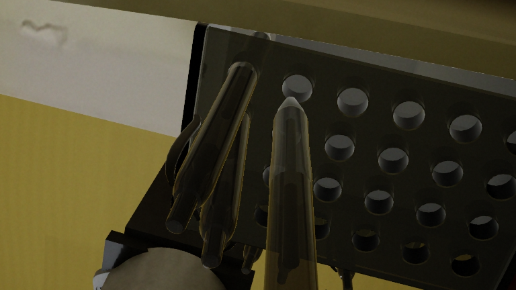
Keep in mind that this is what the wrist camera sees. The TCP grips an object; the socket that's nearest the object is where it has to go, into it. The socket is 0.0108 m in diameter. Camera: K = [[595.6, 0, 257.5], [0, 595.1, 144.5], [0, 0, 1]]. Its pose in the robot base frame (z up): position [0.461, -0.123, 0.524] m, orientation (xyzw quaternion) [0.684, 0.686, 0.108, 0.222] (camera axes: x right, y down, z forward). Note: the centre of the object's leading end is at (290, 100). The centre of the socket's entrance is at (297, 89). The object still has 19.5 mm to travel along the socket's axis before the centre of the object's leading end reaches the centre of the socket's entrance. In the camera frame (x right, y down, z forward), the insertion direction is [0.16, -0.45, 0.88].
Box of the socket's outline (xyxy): [282, 75, 312, 103]
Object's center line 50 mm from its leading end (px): (290, 178)
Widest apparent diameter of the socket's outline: 30 px
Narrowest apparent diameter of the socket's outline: 28 px
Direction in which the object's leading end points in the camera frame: [0.05, -0.46, 0.89]
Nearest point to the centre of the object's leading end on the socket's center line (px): (291, 111)
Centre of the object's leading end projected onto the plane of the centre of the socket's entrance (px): (296, 79)

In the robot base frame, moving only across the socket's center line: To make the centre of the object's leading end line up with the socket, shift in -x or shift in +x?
+x

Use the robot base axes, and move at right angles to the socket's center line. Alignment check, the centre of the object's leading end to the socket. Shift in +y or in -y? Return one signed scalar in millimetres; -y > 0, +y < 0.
-0.2

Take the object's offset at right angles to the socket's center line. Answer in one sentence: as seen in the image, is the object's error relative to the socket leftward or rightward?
Its error is leftward.

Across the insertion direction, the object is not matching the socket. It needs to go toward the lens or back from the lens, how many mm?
Back from the lens, 3.6 mm.

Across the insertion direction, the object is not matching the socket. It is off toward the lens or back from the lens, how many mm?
Toward the lens, 3.6 mm.

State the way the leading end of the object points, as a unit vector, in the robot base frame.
[-0.01, -0.11, -0.99]

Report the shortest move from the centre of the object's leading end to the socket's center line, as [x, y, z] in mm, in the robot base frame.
[3.7, 0.2, 0.0]
